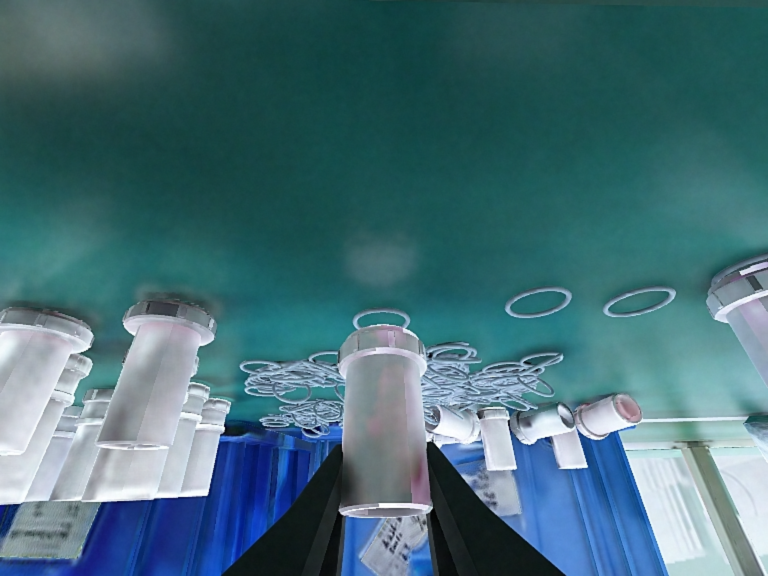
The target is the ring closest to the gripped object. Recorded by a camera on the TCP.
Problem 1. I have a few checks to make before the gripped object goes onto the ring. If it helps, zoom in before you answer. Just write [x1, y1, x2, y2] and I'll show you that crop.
[230, 206, 600, 576]
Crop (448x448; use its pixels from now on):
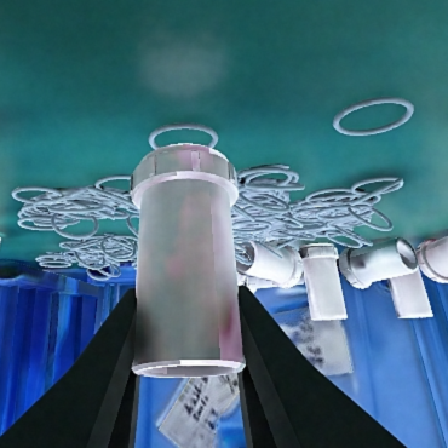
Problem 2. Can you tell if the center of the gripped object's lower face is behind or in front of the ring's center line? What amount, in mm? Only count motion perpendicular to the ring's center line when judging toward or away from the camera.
in front, 15.4 mm
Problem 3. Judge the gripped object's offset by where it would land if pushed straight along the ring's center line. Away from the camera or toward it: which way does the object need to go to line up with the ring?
away
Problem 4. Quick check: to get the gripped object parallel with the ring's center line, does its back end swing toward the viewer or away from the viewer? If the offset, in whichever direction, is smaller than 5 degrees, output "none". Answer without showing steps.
away
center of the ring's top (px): [183, 142]
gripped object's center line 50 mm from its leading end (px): [188, 369]
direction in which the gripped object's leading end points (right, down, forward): [-0.02, -0.77, 0.64]
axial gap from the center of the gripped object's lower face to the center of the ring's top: 15.1 mm
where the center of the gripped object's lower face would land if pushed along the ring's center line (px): [183, 121]
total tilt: 9 degrees
